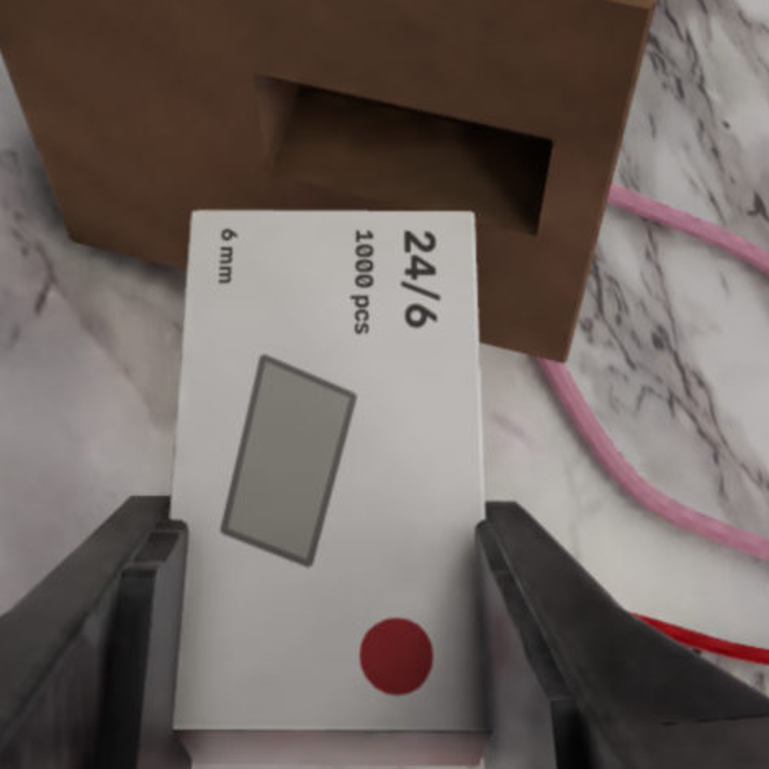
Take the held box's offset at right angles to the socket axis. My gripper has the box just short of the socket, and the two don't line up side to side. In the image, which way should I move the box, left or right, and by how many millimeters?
Right, 3.9 mm
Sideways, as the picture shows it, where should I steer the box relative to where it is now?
Further right
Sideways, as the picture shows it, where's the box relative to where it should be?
Too far left
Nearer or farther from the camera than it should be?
nearer
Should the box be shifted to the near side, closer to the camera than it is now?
No
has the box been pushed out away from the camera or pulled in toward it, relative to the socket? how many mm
pulled in toward the camera, 1.6 mm
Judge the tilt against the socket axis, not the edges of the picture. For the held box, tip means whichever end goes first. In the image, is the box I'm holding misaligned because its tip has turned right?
No
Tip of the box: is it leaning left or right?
Left.
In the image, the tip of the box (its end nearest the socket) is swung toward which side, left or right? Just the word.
left
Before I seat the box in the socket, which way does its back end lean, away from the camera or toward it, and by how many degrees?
Toward the camera, by 3 degrees.
